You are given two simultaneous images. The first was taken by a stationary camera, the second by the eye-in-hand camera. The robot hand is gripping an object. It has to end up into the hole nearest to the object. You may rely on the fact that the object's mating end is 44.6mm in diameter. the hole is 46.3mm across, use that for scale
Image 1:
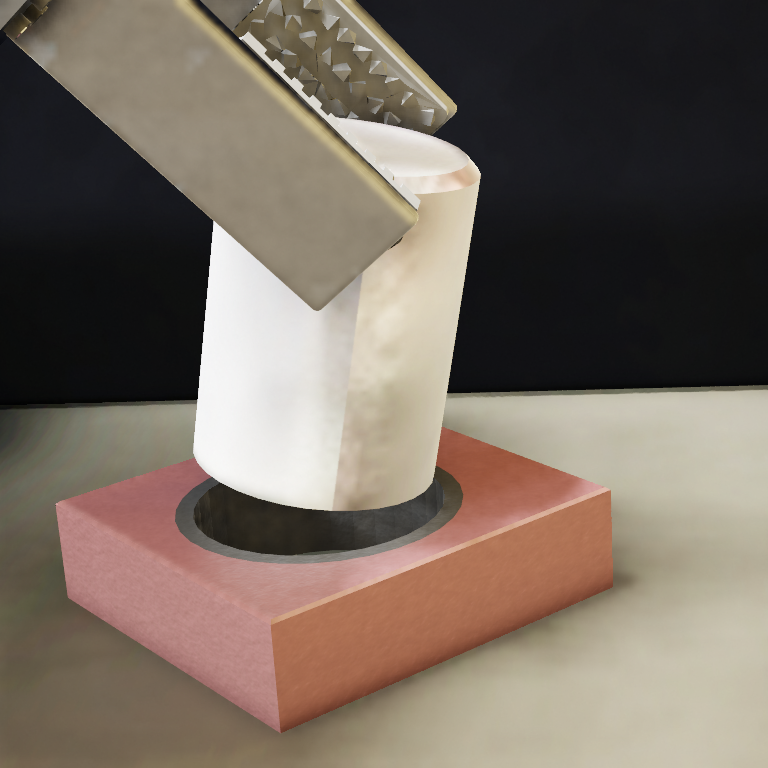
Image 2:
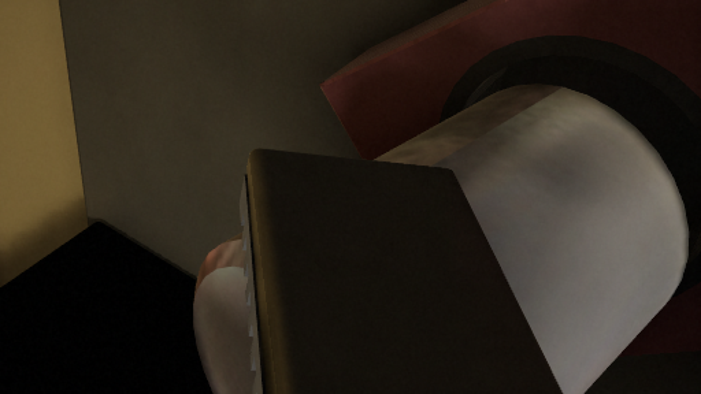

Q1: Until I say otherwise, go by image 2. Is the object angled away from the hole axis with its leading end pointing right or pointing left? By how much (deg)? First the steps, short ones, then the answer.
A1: Leading end at [559, 209]
10 mm back along its center line: [526, 235]
If it were straight, that would be at [536, 241]
The difference has a component of 12.0 px left
At about 6.44 px/mm, that's 12.0 / 6.44 = 1.9 mm
Its tail end leans asin(1.9 / 10) = 11° that way, so its leading end points right
Answer: right, 11 deg

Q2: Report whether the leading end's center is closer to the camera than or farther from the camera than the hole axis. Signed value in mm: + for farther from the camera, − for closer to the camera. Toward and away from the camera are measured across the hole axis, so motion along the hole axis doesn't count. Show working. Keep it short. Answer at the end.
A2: Image 2: leading end at [559, 209], hole at [573, 181]
Image 1: leading end at [313, 463], hole at [319, 502]
Let g be the gap along the axis, d the offset away from image 2's camera, and s the offset to the right in image 2
s ≈ 0.8 mm
In image 2 it looks 5.0 mm out along the axis: 0.59 g + 0.8 d = 5.0
In image 1 it looks 7.2 mm out along the axis: 0.92 g + 0.36 d + 0.14 s = 7.2
Solving: g = 7.4 mm, d = 0.8 mm
Answer: 0.8

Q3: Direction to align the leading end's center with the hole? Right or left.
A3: left
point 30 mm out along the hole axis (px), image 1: [306, 348]
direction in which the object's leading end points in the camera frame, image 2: [0.69, -0.41, 0.60]
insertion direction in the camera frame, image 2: [0.54, -0.50, 0.67]
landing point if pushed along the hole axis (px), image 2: [575, 187]
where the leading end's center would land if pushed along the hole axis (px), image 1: [316, 500]

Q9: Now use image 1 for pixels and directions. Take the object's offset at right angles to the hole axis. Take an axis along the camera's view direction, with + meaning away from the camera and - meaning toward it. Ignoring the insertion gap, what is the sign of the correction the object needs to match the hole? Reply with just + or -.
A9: -

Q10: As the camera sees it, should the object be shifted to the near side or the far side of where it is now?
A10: the near side
